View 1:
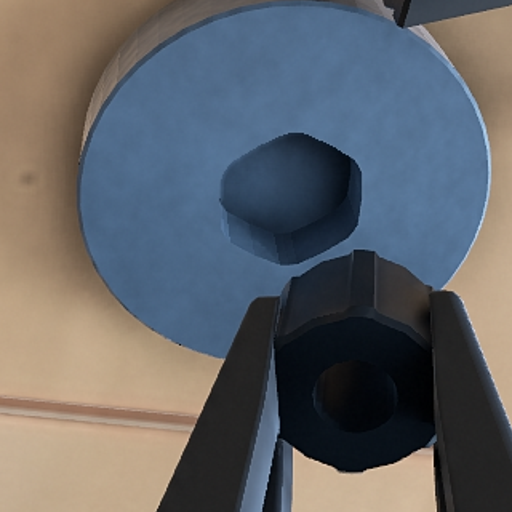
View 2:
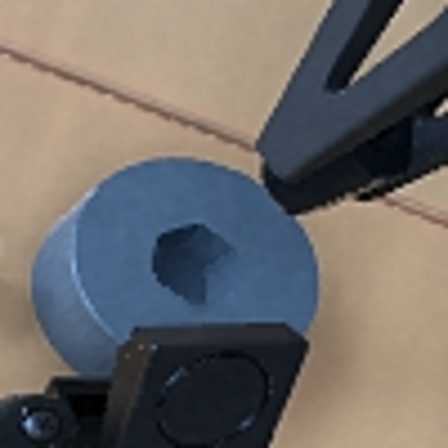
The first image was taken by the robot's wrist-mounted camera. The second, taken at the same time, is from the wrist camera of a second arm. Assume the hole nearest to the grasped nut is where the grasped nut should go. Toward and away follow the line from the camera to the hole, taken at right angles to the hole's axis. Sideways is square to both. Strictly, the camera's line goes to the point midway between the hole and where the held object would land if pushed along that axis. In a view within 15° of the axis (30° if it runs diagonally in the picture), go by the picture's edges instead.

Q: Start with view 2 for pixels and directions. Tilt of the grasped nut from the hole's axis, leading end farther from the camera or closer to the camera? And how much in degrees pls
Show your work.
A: Leading end at [294, 173]
10 mm back along its center line: [347, 147]
If it were straight, that would be at [338, 139]
The difference has a component of 2.3 px farther from the camera
At about 4.01 px/mm, that's 2.3 / 4.01 = 0.6 mm
Its back end leans asin(0.6 / 10) = 3° that way, so its leading end points closer to the camera
Answer: 3° closer

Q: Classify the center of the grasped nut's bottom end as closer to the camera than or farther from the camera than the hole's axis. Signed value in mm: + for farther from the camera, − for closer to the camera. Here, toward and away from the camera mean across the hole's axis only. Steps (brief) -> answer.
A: View 2: leading end at [294, 173], hole at [196, 263]
View 1: leading end at [359, 323], hole at [291, 201]
Let g be the gap along the axis, d the offset away from view 2's camera, and s the offset downward in view 2
s ≈ -3.7 mm
In view 2 it looks 21.9 mm out along the axis: 0.77 g + 0.64 d = 21.9
In view 1 it looks 4.6 mm across the axis (right is positive): -0.82 d - 0.57 s = 4.6
Solving: g = 31.0 mm, d = -3.0 mm
Answer: -3.0

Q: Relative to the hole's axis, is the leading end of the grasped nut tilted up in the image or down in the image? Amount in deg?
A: 14° up
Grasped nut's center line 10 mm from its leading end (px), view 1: [356, 368]
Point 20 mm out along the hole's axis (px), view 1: [309, 275]
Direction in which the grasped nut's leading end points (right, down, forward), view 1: [0.03, -0.35, 0.94]
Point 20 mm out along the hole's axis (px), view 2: [269, 210]
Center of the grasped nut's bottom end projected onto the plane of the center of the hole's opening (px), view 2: [177, 259]
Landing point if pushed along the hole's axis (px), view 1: [322, 201]
